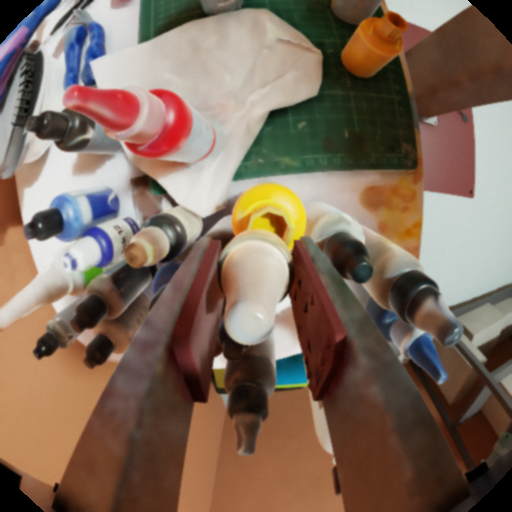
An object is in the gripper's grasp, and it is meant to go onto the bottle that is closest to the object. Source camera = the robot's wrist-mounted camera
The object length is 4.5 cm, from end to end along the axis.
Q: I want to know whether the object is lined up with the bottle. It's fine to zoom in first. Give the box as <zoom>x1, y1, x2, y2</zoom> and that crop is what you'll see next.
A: <zoom>100, 90, 390, 380</zoom>
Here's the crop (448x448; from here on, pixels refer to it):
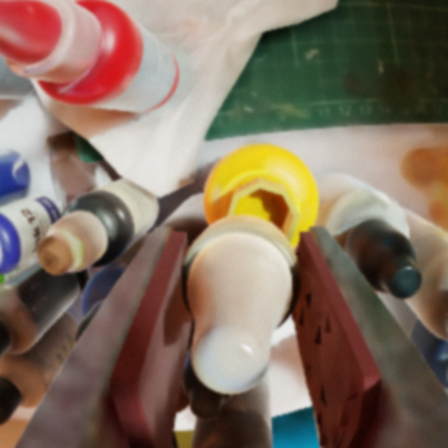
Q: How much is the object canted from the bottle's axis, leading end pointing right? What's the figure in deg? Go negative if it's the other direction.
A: 0
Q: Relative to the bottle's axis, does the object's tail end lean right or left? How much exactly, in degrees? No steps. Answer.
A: 0°
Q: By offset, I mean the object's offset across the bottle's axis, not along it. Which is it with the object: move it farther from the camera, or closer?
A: Move it closer to the camera, 8 mm.
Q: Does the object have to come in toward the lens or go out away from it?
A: in
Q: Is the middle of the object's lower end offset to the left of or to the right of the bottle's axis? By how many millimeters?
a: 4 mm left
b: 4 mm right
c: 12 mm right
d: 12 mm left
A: a
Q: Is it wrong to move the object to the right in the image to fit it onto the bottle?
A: No
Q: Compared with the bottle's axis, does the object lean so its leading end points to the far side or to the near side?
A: Far side
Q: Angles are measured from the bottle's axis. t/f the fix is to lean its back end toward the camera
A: false
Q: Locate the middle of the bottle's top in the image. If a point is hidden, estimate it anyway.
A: [262, 218]
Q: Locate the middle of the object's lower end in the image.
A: [242, 266]
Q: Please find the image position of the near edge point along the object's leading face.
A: [243, 214]
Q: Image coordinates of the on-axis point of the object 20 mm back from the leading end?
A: [239, 291]
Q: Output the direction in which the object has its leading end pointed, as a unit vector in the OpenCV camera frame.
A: [0.03, -0.18, 0.98]
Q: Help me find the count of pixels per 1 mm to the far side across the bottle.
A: 4.1
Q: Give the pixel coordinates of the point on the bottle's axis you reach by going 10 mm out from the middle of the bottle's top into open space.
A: [263, 229]
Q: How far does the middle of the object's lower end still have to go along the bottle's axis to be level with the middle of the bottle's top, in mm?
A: Can't tell exactly when looking along the axis: about 3 to 14 mm. A look from the side would settle it.
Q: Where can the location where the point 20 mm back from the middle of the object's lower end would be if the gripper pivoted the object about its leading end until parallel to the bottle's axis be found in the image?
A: [238, 309]
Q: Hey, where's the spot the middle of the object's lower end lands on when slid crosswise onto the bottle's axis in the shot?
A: [263, 230]
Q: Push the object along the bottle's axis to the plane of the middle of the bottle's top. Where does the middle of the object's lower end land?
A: [244, 251]
